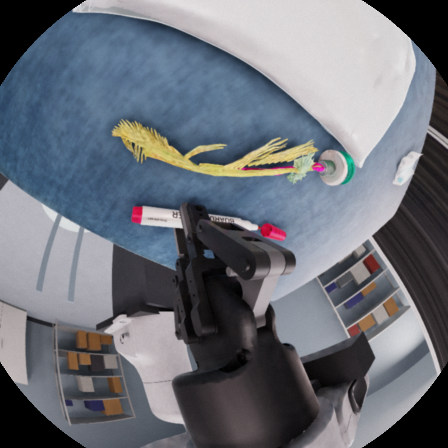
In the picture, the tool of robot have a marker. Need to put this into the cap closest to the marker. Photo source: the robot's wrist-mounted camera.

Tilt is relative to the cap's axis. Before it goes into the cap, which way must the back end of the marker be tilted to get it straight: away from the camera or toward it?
The back end must be tilted 7° toward the camera.
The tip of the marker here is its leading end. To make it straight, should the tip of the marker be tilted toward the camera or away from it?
The tip should be tilted 7° away from the camera.
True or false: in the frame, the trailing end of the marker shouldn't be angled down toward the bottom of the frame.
True
